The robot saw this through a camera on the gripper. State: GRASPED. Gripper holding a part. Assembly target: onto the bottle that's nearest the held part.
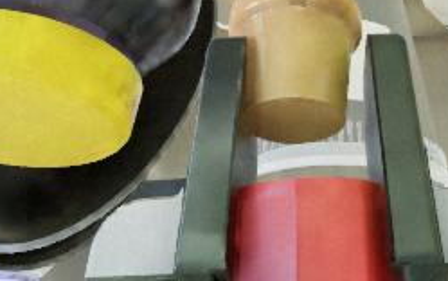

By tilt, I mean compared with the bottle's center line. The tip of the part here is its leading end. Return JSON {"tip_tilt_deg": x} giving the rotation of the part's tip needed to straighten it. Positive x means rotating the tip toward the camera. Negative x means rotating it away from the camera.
{"tip_tilt_deg": -9.2}

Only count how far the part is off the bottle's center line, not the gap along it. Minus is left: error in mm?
2.9 mm

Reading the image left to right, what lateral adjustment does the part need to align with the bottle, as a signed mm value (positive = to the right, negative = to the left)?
-2.9 mm
